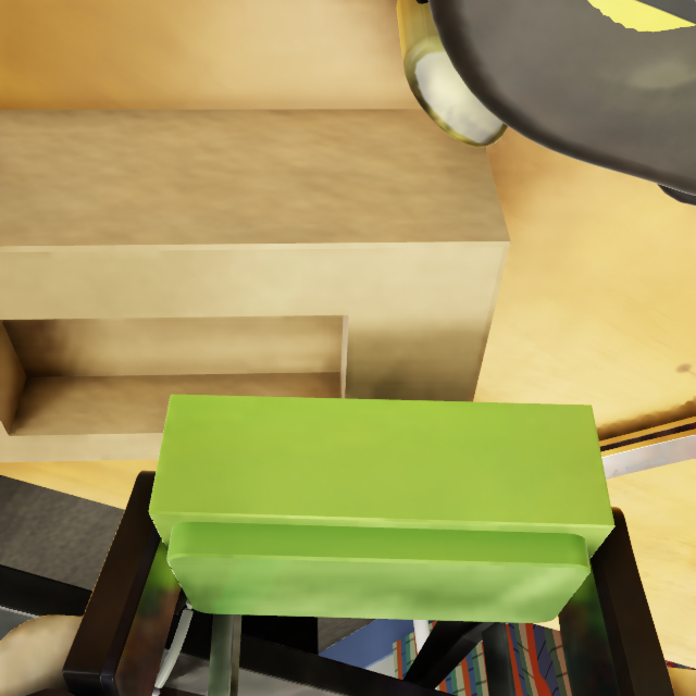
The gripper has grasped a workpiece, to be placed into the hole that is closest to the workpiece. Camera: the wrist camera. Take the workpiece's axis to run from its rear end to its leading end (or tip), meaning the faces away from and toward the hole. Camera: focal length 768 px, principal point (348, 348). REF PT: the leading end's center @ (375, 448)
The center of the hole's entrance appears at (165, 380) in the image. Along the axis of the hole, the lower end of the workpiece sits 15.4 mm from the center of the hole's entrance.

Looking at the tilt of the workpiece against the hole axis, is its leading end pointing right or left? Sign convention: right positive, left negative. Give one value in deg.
+3
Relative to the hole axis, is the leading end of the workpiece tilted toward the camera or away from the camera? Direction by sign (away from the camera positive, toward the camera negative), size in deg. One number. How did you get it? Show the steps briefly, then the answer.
If it were straight, the workpiece would be seen about 56° from end-on
It's seen about 62° from end-on
Its rear end leans 62 - 56 = 6° away from the camera, so its leading end points toward the camera
=> -6
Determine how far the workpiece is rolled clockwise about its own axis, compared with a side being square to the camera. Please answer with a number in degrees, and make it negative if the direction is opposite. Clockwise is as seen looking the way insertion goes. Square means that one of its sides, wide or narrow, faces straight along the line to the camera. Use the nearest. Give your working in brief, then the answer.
Across its leading end, its midline runs from (185, 442) to (567, 454)
Square to the camera, that would run from (186, 445) to (568, 451)
So it's rolled about 2° clockwise
=> +2
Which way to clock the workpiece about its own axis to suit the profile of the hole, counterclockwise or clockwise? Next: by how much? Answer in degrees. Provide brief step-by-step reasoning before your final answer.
Across its leading end, its midline runs from (185, 442) to (567, 454)
Matched to the hole, that would run from (185, 441) to (566, 455)
So it's rolled about 1° counterclockwise
=> Clockwise, 1 degree
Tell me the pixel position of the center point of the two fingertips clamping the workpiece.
(377, 485)
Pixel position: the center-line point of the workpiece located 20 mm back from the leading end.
(374, 565)
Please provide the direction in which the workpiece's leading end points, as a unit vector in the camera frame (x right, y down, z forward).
[0.03, -0.81, 0.58]
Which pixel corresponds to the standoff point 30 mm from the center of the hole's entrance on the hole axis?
(142, 533)
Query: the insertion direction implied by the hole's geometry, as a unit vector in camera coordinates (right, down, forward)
[-0.04, -0.75, 0.66]
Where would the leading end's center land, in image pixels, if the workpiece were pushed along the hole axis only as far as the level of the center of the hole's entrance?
(370, 376)
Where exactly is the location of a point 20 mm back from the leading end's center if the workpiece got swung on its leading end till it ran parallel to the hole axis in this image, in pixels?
(384, 560)
